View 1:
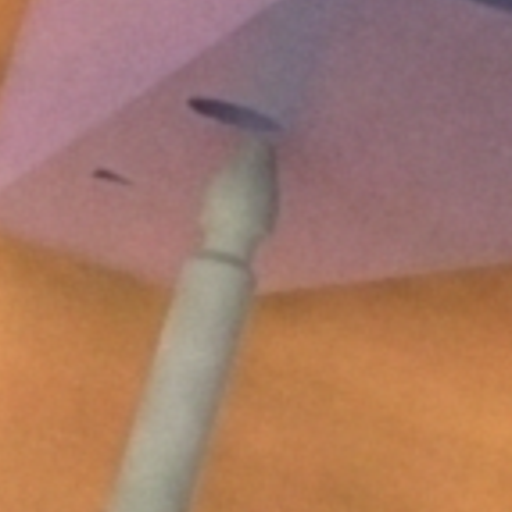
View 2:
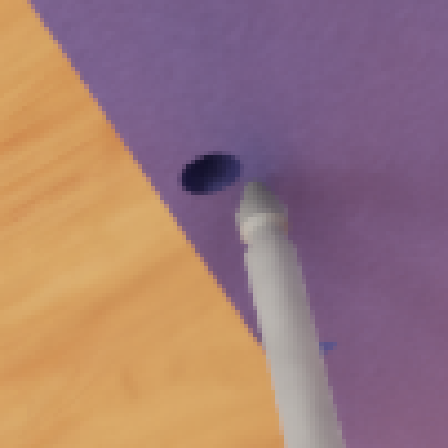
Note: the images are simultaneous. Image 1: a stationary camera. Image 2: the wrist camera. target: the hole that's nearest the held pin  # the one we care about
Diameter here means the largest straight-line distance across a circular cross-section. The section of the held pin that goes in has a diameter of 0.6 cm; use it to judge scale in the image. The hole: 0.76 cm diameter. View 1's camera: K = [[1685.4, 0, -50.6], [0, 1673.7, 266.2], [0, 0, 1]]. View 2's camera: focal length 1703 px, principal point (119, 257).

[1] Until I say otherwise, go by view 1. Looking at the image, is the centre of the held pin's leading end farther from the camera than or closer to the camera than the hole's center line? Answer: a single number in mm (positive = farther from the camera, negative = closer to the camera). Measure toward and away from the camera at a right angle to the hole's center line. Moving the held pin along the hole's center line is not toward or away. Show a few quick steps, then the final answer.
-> View 1: leading end at (261, 141), hole at (233, 115)
View 2: leading end at (254, 185), hole at (210, 174)
Let g be the gap along the axis, d the offset away from view 1's camera, and s the offset to the right in view 1
s ≈ 2.7 mm
In view 1 it looks 1.4 mm out along the axis: 0.98 g + 0.22 d = 1.4
In view 2 it looks 4.8 mm across the axis (right is positive): 0.4 d + 0.92 s = 4.8
Solving: g = 0.1 mm, d = 5.8 mm
Answer: +5.8
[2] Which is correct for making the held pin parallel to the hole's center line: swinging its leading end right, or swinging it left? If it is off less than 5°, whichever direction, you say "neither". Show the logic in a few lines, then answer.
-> Leading end at (261, 141)
20 mm back along its center line: (191, 371)
If it were straight, that would be at (188, 375)
The difference has a component of 1.3 px right
At about 12.77 px/mm, that's 1.3 / 12.77 = 0.1 mm
Its rear end leans asin(0.1 / 20) = 0° that way
Answer: neither
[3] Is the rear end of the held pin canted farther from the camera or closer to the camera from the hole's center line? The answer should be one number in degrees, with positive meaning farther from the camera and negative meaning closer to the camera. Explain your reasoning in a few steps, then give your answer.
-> If it were straight, the held pin would be seen about 78° from end-on
It's seen about 70° from end-on
Its rear end leans 78 - 70 = 8° closer to the camera, so its leading end points farther from the camera
Answer: -8
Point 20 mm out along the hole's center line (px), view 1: (157, 358)
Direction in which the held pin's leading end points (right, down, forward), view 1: [0.31, -0.92, 0.22]
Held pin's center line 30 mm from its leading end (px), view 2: (298, 375)
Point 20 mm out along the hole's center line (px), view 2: (248, 308)
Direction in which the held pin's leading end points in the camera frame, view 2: [-0.11, -0.72, 0.68]
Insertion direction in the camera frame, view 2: [-0.18, -0.79, 0.59]
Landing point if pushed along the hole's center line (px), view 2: (254, 184)
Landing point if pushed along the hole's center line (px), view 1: (261, 139)
